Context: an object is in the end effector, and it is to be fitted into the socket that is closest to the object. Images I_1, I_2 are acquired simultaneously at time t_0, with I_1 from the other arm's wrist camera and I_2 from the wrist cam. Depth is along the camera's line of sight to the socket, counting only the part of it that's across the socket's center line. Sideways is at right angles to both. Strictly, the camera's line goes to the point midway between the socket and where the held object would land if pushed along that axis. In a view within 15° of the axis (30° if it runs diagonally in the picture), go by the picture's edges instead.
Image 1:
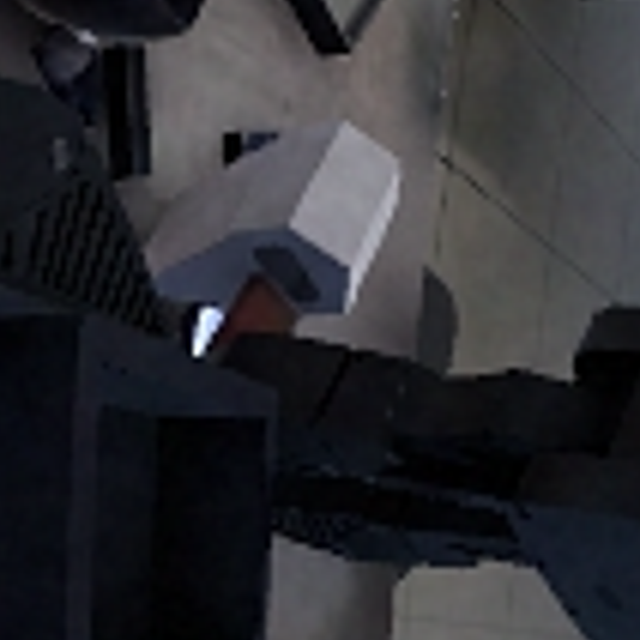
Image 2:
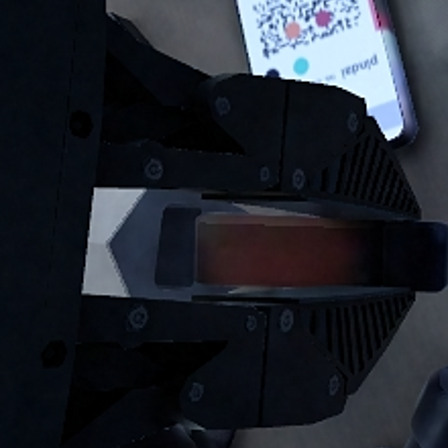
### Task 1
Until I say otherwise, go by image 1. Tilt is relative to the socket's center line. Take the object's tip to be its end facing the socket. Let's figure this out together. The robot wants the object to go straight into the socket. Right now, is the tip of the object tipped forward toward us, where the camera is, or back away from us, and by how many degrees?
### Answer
Forward toward us, 5.5 degrees.

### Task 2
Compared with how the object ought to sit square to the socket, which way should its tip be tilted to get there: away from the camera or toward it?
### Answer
Away from the camera

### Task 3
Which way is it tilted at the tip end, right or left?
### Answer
right

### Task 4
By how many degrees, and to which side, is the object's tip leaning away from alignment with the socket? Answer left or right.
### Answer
4.5 degrees, right

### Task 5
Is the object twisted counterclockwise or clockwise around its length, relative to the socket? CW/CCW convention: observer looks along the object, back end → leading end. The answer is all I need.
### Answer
counterclockwise

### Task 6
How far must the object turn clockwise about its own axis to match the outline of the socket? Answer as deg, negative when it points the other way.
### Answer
+7.2
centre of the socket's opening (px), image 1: (286, 274)
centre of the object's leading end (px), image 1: (277, 292)
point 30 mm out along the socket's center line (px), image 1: (252, 345)
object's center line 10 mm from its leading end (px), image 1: (263, 316)
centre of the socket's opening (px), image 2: (179, 246)
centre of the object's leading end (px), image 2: (200, 248)
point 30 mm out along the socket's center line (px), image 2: (261, 250)
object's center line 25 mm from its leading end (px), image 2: (275, 250)
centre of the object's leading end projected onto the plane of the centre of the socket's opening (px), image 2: (180, 247)
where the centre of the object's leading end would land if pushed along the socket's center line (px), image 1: (286, 274)

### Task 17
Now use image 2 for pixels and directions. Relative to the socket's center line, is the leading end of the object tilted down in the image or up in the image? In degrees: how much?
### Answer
0.7° down
